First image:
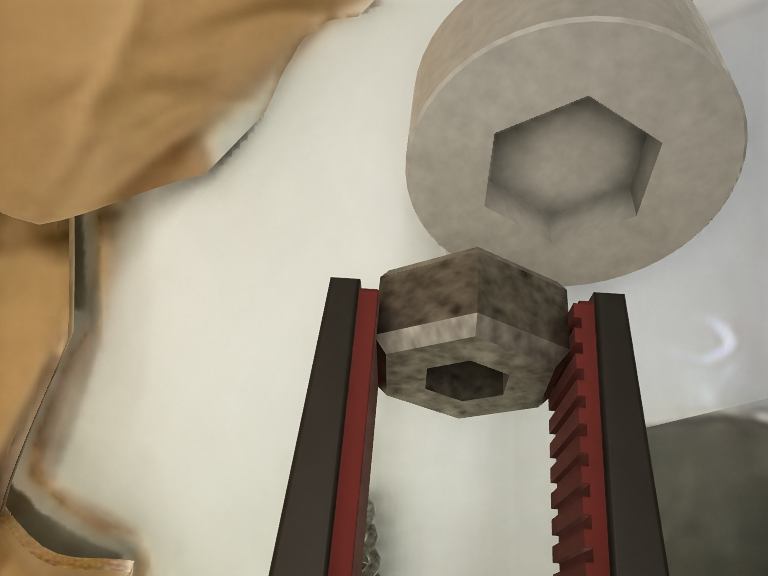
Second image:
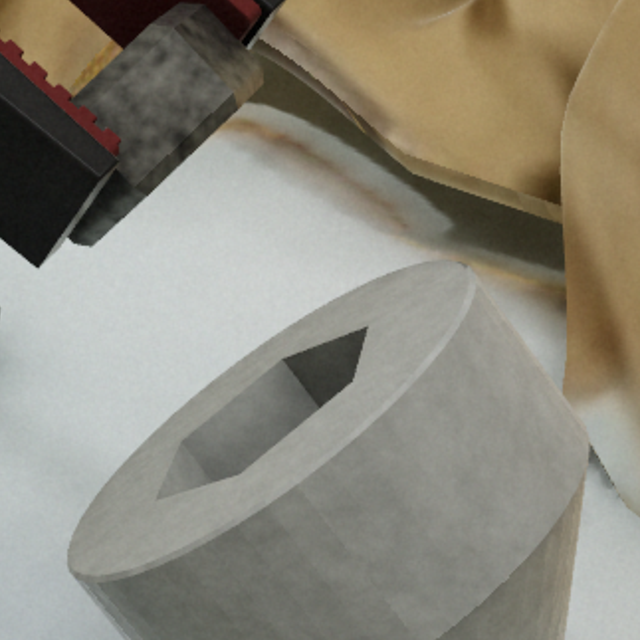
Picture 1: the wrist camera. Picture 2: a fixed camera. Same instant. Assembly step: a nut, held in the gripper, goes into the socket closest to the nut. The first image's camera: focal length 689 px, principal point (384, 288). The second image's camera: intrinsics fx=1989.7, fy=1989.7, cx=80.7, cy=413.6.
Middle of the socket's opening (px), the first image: (568, 176)
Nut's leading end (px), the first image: (468, 301)
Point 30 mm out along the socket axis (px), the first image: (584, 287)
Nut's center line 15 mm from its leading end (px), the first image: (466, 379)
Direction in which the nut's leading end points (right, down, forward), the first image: [0.09, -0.83, 0.55]
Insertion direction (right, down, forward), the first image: [0.09, -0.73, 0.68]
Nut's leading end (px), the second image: (178, 164)
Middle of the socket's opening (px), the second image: (262, 413)
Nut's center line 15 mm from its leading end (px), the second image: (101, 82)
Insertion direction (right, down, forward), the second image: [0.61, 0.77, 0.20]
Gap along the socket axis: 30.0 mm
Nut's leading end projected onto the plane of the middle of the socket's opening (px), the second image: (309, 339)
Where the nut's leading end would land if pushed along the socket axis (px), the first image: (469, 193)
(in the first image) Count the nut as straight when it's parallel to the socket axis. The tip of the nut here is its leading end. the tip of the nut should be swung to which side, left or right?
left
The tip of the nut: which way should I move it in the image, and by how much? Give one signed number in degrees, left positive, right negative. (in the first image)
2°
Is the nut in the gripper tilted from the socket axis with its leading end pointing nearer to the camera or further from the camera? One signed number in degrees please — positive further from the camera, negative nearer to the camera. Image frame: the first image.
-9
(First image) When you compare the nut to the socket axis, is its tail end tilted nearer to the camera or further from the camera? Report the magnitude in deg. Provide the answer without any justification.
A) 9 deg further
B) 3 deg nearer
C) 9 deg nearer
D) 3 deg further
A
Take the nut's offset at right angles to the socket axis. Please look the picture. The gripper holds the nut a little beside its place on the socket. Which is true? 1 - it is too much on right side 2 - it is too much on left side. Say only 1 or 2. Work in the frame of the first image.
2
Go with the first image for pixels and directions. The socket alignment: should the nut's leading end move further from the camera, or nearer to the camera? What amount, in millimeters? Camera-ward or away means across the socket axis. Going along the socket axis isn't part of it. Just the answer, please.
Nearer, 2.1 mm
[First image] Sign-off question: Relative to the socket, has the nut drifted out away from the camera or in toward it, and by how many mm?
Out away from the camera, 2.1 mm
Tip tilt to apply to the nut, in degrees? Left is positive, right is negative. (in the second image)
+6°
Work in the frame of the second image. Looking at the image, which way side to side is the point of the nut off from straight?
Right
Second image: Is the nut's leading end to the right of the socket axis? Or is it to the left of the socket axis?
Right
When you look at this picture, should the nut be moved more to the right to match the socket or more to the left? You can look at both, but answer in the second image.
left
